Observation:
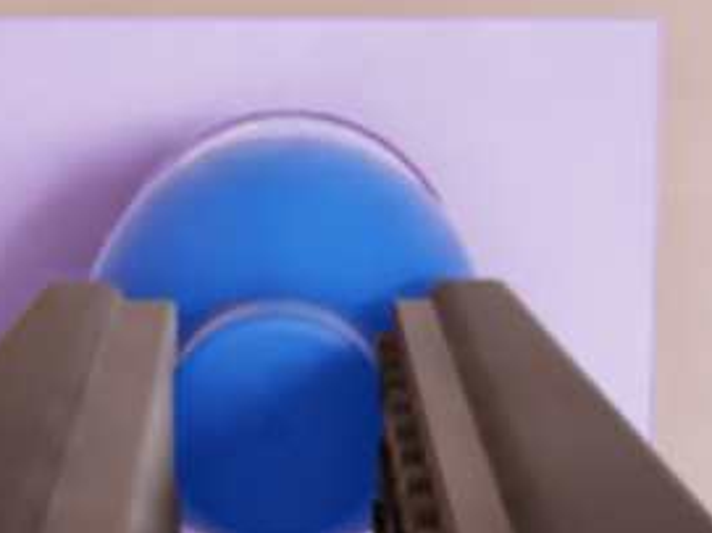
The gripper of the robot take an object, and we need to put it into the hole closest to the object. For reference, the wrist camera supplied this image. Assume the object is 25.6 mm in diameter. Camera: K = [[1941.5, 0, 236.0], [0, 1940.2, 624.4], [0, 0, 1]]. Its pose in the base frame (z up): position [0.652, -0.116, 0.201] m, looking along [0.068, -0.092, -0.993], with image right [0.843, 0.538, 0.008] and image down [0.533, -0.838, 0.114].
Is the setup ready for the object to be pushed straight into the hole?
Not yet. Tilt the object's top 3° right and 15° up in the image, pivoting on its lower end. Then push it straight in.
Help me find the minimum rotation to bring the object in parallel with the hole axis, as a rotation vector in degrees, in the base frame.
[-14, -5, 0]
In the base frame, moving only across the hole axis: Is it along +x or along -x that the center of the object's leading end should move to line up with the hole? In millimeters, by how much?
0 mm
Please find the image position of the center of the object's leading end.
(289, 281)
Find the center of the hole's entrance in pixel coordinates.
(286, 289)
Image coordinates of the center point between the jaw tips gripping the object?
(275, 483)
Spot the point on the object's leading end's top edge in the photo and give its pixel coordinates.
(289, 115)
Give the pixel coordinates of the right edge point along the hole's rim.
(463, 289)
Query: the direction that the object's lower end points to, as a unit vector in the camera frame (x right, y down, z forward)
[0.04, -0.36, 0.93]
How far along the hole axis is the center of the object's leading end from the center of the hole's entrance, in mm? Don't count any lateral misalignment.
Hard to tell when looking along the axis: roughly 4 to 20 mm. A side view would help.
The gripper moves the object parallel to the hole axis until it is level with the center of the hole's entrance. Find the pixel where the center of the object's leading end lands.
(285, 288)
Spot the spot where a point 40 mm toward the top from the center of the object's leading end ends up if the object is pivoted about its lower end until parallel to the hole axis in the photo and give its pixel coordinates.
(316, 234)
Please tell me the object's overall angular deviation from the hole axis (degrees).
15°
